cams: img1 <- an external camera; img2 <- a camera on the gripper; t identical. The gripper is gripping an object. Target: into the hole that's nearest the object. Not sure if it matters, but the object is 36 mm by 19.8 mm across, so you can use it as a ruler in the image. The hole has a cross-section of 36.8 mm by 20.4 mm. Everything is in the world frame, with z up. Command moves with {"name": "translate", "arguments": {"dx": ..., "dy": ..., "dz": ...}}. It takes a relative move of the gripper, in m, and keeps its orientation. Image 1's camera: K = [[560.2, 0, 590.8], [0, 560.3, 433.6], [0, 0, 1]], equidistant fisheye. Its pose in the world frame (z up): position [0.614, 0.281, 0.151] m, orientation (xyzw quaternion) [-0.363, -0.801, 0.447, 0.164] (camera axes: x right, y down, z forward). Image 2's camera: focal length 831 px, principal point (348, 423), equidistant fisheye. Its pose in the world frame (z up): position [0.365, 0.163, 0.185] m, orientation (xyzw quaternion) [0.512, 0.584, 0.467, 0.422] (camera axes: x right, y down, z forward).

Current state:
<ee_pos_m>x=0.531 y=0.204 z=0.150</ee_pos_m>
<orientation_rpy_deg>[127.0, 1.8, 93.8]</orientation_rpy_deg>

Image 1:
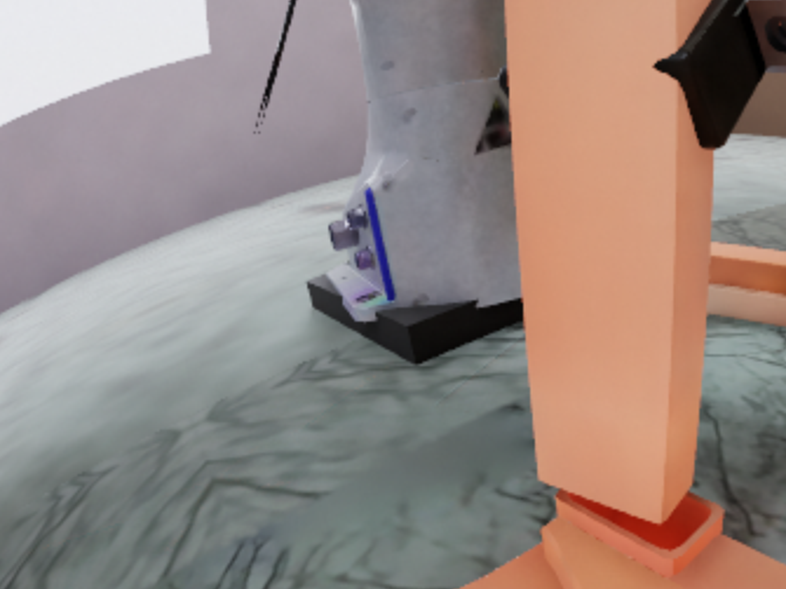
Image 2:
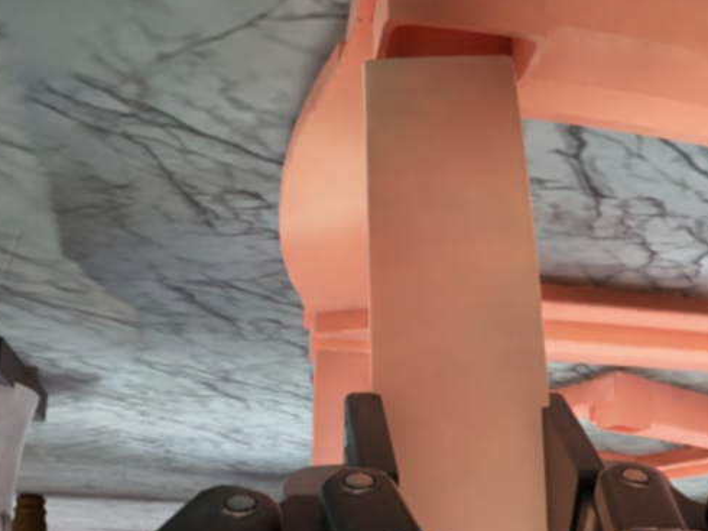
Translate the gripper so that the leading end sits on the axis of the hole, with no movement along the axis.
{"name": "translate", "arguments": {"dx": -0.003, "dy": 0.005, "dz": 0.000}}

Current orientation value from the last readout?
[127.0, 1.8, 93.8]
